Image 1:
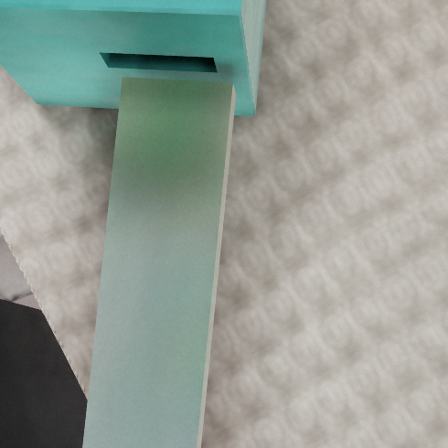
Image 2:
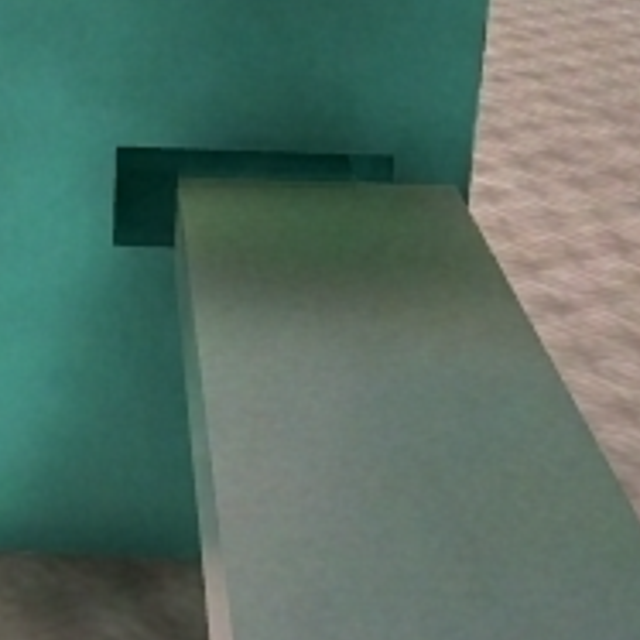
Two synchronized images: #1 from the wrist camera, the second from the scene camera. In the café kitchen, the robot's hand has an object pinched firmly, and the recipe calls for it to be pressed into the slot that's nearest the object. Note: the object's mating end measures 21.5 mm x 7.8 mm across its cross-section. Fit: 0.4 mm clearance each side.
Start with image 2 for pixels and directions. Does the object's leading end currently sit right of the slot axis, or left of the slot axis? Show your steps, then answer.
Leading end at (312, 227), slot at (251, 201)
Gap along the axis ≈ 4.2 mm
Pushed straight in, it lands at (307, 209)
Its miss has a component of 52.1 px right
Scale that way ≈ 12.49 px/mm
Offset = 52.1 / 12.49 = 4.2 mm
=> right
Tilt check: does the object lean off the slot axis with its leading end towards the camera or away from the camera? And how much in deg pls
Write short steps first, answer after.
Leading end at (312, 227)
50 mm back along its center line: (416, 561)
If it were straight, that would be at (409, 558)
The difference has a component of 4.7 px away from the camera
At about 16.86 px/mm, that's 4.7 / 16.86 = 0.3 mm
Its back end leans asin(0.3 / 50) = 0° that way
=> 0°
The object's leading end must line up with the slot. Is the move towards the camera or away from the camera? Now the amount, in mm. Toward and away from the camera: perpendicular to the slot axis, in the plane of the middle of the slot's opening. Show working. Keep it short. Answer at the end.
Image 2: leading end at (312, 227), slot at (251, 201)
Image 1: leading end at (179, 85), slot at (158, 62)
Let g be the gap along the axis, d the offset away from image 2's camera, and s the offset to the right in image 2
s ≈ 4.2 mm
In image 2 it looks 3.0 mm out along the axis: 0.34 g + 0.94 d - 0.04 s = 3.0
In image 1 it looks 3.9 mm out along the axis: 0.95 g + 0.29 d - 0.15 s = 3.9
Solving: g = 4.2 mm, d = 1.8 mm
=> towards, 1.8 mm
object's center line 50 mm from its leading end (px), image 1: (153, 341)
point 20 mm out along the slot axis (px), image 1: (147, 162)
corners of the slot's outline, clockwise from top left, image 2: (116, 146), (395, 155), (386, 255), (112, 245)
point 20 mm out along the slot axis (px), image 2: (271, 295)
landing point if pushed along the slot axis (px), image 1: (182, 64)
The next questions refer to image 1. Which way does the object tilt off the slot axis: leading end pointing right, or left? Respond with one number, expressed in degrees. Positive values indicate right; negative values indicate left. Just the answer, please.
0
